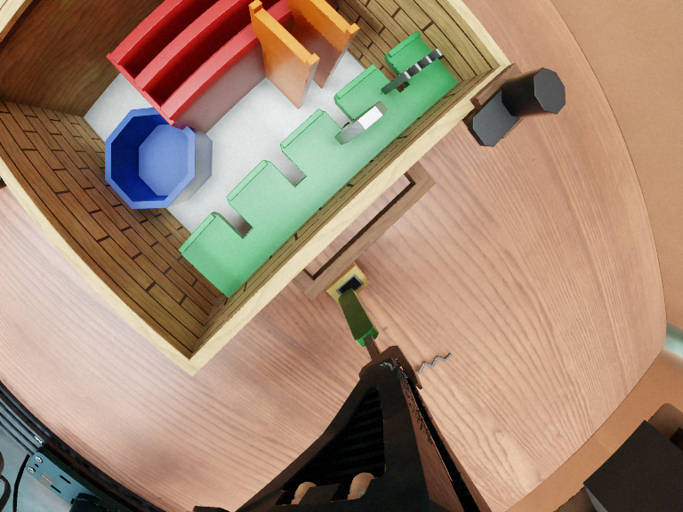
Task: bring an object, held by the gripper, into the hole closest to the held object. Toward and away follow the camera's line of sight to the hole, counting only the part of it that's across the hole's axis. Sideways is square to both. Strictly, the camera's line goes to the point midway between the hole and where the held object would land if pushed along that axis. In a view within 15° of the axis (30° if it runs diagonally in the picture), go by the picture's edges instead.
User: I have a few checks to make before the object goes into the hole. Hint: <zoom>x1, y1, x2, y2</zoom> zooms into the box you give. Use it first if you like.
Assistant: <zoom>320, 230, 420, 330</zoom>
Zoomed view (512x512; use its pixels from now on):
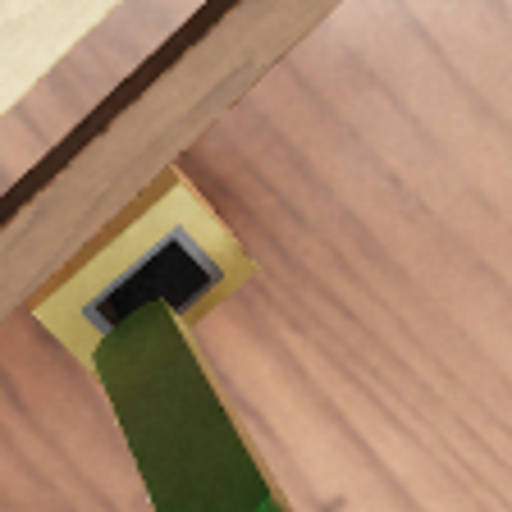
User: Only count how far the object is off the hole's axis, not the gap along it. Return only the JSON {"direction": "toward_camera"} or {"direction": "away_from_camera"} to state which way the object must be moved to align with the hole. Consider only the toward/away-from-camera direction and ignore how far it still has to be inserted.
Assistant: {"direction": "toward_camera"}
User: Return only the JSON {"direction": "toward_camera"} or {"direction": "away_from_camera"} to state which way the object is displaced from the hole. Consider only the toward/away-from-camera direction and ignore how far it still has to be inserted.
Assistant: {"direction": "away_from_camera"}
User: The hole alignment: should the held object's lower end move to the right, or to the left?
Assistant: Right
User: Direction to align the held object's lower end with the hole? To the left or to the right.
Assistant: Right
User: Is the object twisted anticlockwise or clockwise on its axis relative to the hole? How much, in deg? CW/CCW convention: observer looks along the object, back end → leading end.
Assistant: 2° clockwise
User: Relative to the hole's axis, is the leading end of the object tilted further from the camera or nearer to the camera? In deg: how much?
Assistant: 1° further
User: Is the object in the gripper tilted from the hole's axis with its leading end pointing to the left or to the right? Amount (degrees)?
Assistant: 1° right
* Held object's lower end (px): (136, 336)
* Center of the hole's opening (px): (153, 293)
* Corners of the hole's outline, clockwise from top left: (94, 307), (174, 237), (211, 278), (132, 347)
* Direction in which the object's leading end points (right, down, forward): [-0.16, -0.24, 0.96]
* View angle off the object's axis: 23°
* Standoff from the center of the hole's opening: 0.58 cm
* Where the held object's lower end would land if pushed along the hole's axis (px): (128, 320)
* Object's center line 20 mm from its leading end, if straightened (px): (168, 395)
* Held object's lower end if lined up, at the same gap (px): (162, 307)
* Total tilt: 1°
